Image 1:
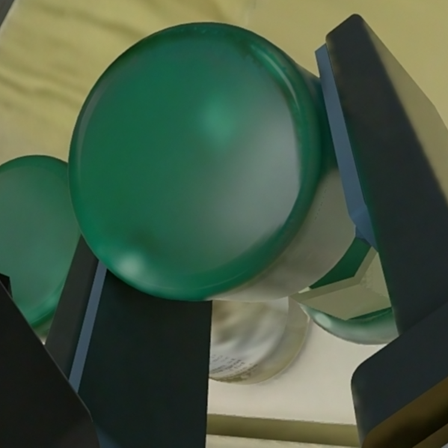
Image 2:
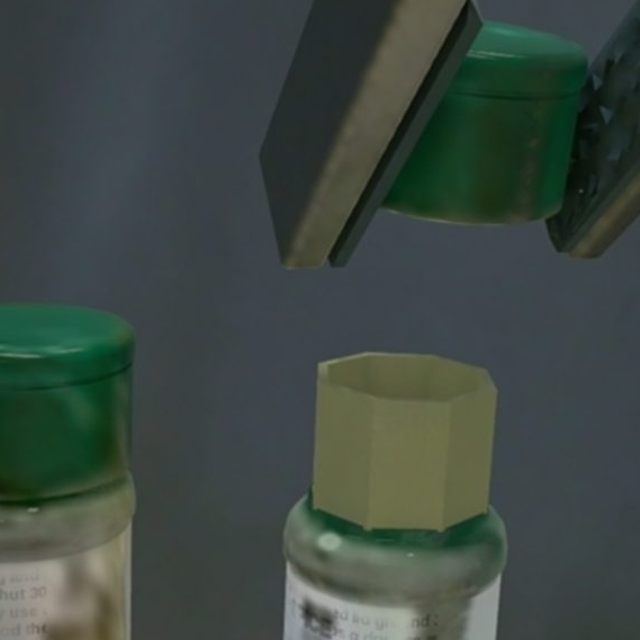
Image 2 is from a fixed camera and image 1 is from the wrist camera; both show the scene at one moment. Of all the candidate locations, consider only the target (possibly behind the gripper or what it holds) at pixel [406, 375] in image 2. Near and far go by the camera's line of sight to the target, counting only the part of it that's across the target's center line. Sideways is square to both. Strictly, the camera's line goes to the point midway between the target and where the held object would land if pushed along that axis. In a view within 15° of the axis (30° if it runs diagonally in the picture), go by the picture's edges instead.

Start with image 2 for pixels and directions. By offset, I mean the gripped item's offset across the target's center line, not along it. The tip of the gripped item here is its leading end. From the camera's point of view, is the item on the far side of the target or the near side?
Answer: The near side

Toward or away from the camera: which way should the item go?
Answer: Away from the camera

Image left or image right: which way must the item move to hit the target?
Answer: Image left

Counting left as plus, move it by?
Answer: 4.3 mm

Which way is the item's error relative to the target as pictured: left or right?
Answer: Right

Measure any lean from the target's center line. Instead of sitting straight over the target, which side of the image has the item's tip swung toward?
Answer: Left

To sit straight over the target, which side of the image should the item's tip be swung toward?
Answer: Right

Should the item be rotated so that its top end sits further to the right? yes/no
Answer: no

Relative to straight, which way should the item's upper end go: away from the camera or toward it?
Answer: Its upper end should go away from the camera.

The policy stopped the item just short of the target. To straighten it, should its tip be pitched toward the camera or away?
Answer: Its tip should be pitched toward the camera.

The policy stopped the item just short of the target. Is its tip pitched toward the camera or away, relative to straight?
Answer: Its tip is pitched away from the camera.
